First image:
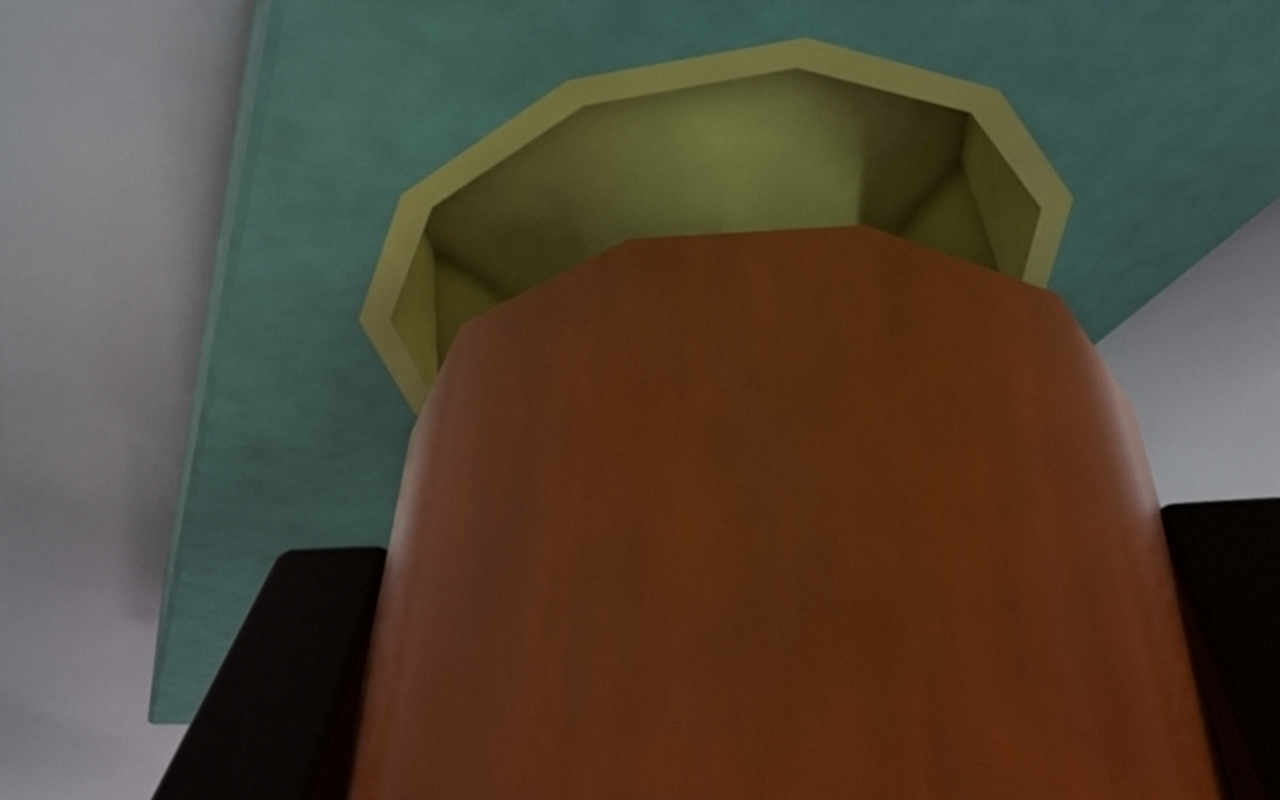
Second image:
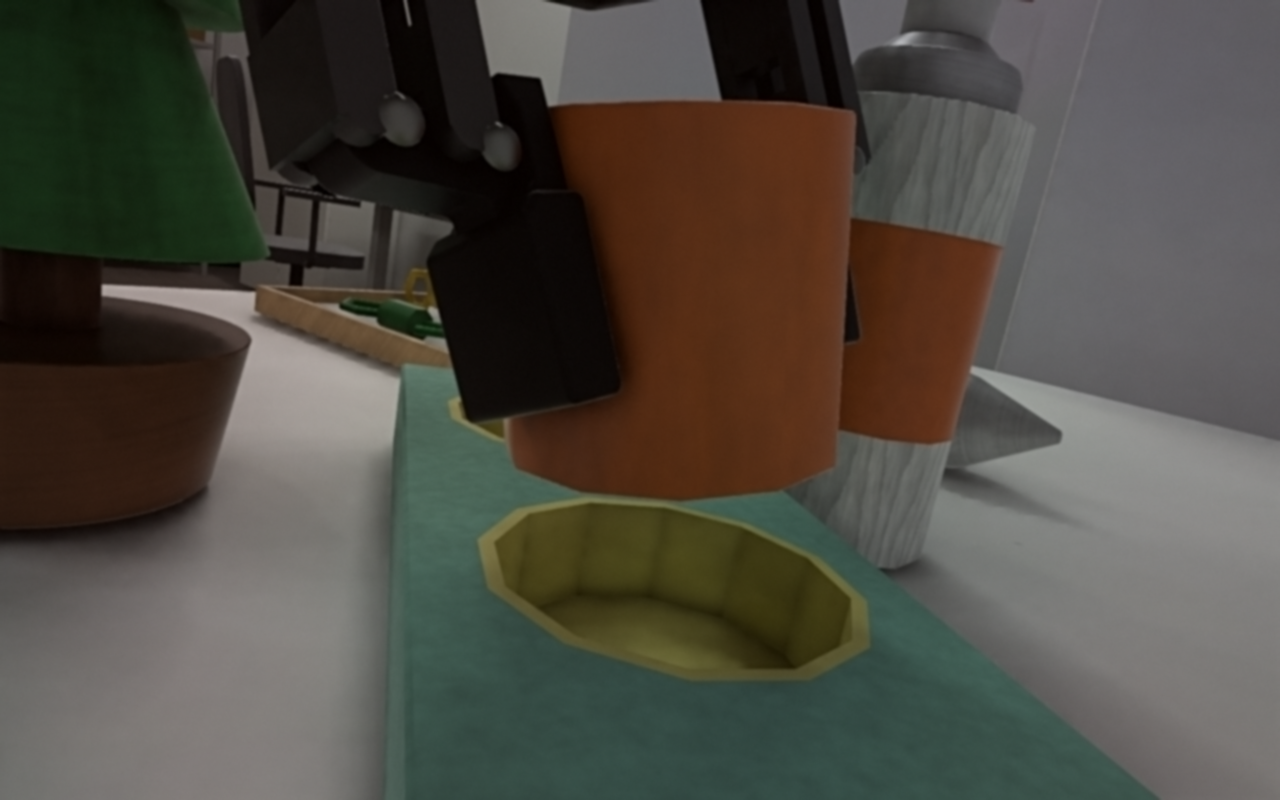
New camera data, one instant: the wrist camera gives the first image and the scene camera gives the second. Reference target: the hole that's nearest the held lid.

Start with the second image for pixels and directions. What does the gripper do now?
Tilt the held lid's rear end 10° right and 2° to the far side, pivoting on its leading end. Move the held lid 3.7 mm right and 3.9 mm to the near side. Then slide it straight in.
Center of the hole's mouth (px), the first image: (716, 315)
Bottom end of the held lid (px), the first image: (761, 467)
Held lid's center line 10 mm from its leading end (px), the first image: (765, 613)
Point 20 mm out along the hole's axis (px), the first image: (763, 565)
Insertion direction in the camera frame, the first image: [-0.11, -0.85, 0.52]
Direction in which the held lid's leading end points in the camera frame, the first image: [0.04, -0.80, 0.60]
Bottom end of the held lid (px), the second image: (671, 442)
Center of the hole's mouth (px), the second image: (674, 570)
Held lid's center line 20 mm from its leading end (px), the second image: (672, 289)
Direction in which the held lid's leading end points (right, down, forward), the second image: [0.00, 0.97, 0.24]
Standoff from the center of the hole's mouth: 15.7 mm
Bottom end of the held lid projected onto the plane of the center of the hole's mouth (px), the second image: (649, 553)
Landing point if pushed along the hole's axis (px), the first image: (723, 270)
